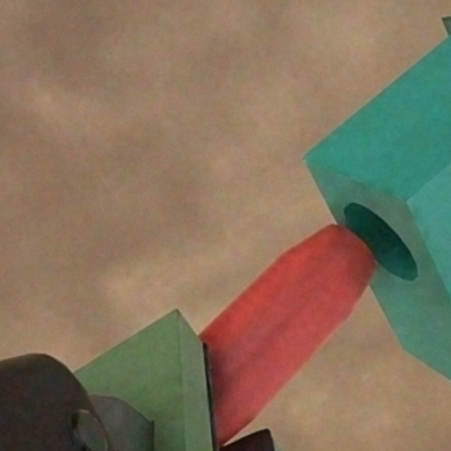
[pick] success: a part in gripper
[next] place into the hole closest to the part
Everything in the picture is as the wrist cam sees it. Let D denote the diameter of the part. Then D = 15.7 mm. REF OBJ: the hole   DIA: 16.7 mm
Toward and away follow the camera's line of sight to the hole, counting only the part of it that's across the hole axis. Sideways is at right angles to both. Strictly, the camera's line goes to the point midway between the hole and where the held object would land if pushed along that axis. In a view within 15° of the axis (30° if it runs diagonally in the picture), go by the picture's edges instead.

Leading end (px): (349, 249)
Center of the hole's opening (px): (379, 241)
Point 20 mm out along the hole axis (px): (292, 318)
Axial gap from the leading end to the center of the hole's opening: 0.2 cm
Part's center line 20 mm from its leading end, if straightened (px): (266, 322)
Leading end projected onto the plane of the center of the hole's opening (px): (358, 241)
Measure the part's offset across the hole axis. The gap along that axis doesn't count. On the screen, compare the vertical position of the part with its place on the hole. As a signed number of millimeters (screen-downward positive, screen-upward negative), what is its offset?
-2 mm
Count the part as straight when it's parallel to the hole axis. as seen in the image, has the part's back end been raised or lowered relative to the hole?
it's been lowered.
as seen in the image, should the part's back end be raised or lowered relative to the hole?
it should be raised.
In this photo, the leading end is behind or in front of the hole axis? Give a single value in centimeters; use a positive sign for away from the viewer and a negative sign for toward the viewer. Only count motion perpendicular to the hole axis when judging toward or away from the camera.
+0.8
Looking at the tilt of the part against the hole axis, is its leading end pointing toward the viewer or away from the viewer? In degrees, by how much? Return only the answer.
8° away
